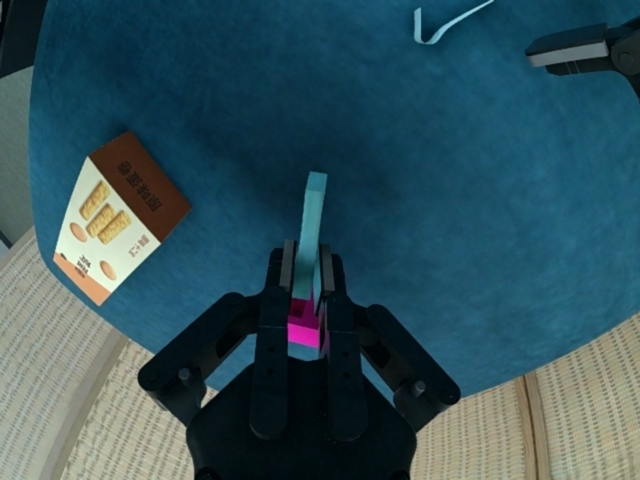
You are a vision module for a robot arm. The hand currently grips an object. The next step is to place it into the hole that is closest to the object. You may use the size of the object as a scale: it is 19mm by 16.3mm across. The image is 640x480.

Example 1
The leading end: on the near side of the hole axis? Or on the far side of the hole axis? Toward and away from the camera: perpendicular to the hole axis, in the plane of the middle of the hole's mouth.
Near side
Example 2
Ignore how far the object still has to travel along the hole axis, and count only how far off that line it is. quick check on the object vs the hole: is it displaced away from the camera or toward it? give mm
toward the camera, 9 mm
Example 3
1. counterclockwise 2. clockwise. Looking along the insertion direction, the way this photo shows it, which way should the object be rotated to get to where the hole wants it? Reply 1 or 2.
2
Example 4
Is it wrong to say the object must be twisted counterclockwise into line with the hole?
Yes
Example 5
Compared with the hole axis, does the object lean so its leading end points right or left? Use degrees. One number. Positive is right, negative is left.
-0.5
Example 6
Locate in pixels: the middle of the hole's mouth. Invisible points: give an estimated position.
(293, 305)
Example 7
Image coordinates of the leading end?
(298, 286)
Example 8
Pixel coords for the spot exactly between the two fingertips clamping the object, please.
(305, 261)
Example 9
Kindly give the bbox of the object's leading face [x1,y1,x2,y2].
[283, 274, 313, 300]
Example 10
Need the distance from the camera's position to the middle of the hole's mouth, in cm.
21.9 cm
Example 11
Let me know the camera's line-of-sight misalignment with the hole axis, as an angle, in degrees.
36.8 degrees
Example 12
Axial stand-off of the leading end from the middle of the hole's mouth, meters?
0.032 m
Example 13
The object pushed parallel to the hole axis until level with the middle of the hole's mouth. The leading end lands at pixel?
(295, 315)
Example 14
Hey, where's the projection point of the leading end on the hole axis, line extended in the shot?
(296, 275)
